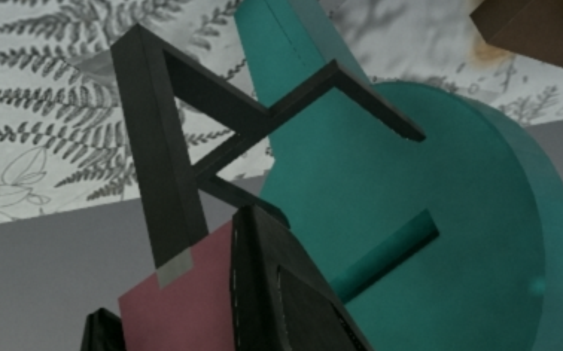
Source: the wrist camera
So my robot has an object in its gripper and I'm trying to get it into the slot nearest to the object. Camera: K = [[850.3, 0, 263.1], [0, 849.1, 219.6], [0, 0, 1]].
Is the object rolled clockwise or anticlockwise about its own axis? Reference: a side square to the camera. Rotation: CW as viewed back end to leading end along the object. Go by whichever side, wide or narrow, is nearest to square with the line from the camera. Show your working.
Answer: Across its leading end, its midline runs from (284, 227) to (424, 133)
Square to the camera, that would run from (304, 256) to (398, 107)
So it's rolled about 30° clockwise
Final answer: Clockwise

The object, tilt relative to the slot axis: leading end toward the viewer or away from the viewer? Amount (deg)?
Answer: 6° away

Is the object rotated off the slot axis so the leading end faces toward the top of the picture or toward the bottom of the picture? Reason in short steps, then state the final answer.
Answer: Leading end at (351, 182)
50 mm back along its center line: (224, 103)
If it were straight, that would be at (197, 156)
The difference has a component of 54.7 px toward the top of the picture
At about 4.66 px/mm, that's 54.7 / 4.66 = 11.7 mm
Its back end leans asin(11.7 / 50) = 14° that way, so its leading end points toward the bottom of the picture
Final answer: Down

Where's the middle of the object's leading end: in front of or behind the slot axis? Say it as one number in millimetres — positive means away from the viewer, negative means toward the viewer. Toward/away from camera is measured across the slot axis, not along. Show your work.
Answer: Leading end at (351, 182), slot at (368, 269)
Gap along the axis ≈ 22.2 mm
Pushed straight in, it lands at (405, 191)
Its miss has a component of 26.8 px toward the viewer
Scale that way ≈ 2.82 px/mm
Offset = 26.8 / 2.82 = 9.5 mm
Final answer: -9.5
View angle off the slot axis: 40°
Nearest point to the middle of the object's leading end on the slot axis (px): (314, 266)
